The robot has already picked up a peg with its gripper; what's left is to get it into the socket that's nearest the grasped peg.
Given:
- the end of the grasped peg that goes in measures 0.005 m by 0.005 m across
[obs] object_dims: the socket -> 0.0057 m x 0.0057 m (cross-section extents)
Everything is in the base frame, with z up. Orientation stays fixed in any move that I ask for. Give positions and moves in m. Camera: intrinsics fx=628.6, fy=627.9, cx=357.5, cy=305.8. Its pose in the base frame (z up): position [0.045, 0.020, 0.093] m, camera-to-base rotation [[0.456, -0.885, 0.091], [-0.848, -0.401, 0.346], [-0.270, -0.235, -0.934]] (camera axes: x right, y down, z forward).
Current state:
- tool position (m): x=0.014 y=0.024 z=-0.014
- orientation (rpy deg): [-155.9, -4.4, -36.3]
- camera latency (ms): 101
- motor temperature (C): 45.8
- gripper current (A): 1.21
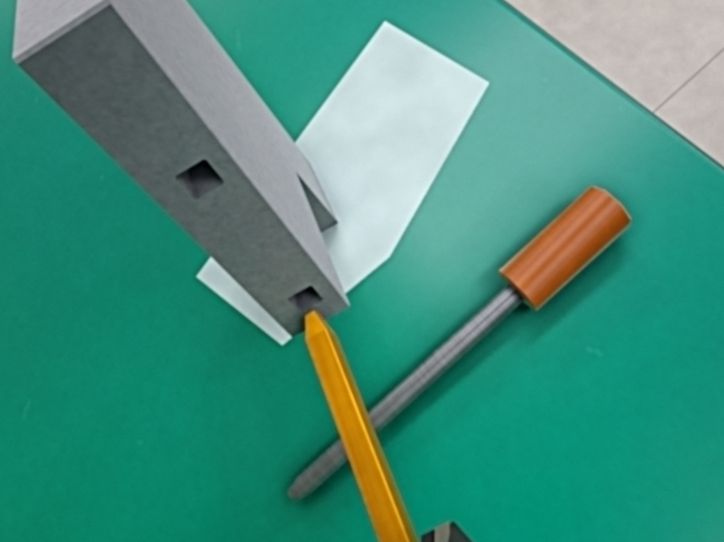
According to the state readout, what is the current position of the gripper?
x=0.014 y=0.024 z=-0.014
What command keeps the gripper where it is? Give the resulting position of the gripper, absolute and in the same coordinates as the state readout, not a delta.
x=0.014 y=0.024 z=-0.014
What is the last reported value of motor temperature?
45.8 C
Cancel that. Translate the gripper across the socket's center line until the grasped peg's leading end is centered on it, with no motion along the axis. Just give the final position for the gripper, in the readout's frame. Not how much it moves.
x=0.015 y=0.024 z=-0.012
